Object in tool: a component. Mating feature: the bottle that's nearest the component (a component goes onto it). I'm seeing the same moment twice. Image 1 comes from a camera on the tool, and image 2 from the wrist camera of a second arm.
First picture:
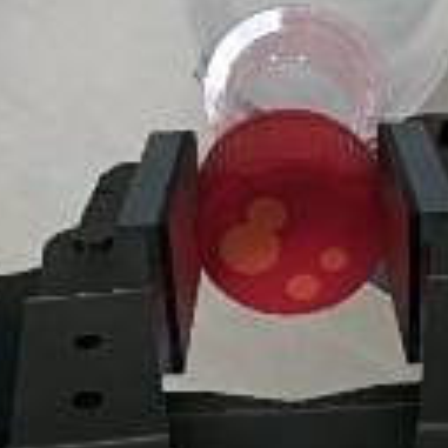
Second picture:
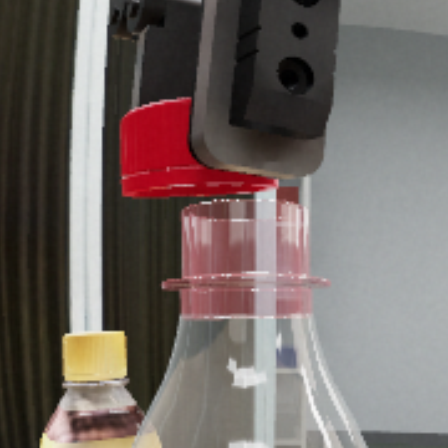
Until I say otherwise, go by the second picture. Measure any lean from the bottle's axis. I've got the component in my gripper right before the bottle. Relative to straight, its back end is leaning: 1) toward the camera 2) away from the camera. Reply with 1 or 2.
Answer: 1

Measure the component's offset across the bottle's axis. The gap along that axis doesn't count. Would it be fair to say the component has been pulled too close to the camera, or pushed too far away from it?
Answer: pulled

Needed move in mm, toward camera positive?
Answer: -3.9 mm

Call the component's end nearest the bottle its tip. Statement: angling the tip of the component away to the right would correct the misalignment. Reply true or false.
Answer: false

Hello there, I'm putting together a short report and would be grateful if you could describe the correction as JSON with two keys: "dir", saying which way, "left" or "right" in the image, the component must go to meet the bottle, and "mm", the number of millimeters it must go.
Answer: {"dir": "right", "mm": 8.6}

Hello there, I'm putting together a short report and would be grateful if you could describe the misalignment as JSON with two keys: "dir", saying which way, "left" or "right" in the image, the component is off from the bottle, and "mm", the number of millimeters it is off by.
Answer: {"dir": "left", "mm": 8.6}

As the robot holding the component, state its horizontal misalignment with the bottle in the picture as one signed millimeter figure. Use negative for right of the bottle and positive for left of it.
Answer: +8.6 mm
